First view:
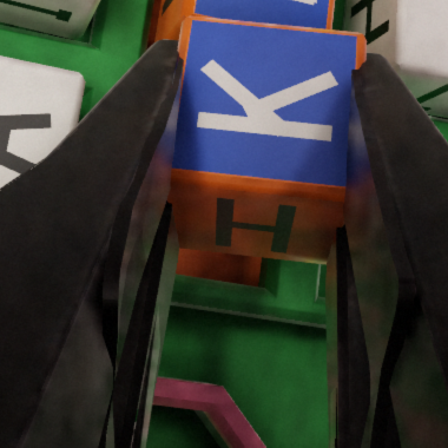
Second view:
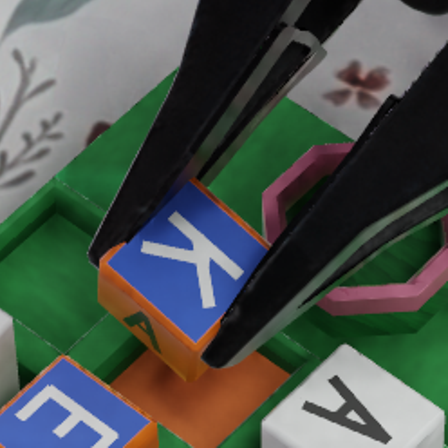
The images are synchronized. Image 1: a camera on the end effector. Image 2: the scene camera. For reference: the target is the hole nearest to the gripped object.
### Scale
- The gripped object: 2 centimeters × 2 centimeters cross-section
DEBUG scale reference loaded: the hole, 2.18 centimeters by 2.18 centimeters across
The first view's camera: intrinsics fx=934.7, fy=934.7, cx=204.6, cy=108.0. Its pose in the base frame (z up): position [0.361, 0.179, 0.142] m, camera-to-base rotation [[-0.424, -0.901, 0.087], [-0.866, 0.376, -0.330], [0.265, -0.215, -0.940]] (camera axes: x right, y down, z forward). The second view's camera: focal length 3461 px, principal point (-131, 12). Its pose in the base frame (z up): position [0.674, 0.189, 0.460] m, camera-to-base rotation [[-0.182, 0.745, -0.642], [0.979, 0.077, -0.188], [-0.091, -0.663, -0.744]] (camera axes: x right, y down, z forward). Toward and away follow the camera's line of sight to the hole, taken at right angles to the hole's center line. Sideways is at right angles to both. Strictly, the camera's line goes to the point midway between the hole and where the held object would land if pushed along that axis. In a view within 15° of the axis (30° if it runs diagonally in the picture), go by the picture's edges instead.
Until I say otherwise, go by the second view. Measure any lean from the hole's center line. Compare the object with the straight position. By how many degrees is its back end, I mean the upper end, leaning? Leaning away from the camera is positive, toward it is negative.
-22°

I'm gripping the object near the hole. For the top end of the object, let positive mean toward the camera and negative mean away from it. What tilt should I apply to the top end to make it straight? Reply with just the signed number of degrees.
-22

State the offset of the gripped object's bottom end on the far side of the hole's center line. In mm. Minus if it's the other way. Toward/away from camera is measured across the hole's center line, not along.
1.3

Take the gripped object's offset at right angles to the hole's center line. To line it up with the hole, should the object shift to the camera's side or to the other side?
the camera's side

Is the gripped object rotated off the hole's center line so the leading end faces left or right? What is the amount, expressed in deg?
left, 3 deg
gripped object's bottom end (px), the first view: (257, 180)
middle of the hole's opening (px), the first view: (204, 196)
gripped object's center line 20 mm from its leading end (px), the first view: (267, 99)
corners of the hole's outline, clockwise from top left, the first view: (134, 98), (293, 130), (275, 295), (107, 268)
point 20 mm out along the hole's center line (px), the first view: (249, 174)
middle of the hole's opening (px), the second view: (198, 367)
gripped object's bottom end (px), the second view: (185, 296)
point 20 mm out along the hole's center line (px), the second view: (196, 289)
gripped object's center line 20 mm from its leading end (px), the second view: (191, 260)
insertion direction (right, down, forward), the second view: [0.09, 0.66, 0.74]
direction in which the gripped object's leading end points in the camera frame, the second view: [0.05, 0.34, 0.94]
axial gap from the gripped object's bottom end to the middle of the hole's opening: 16.6 mm
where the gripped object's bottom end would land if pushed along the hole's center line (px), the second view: (188, 360)
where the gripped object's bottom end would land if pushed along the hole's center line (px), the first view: (218, 197)
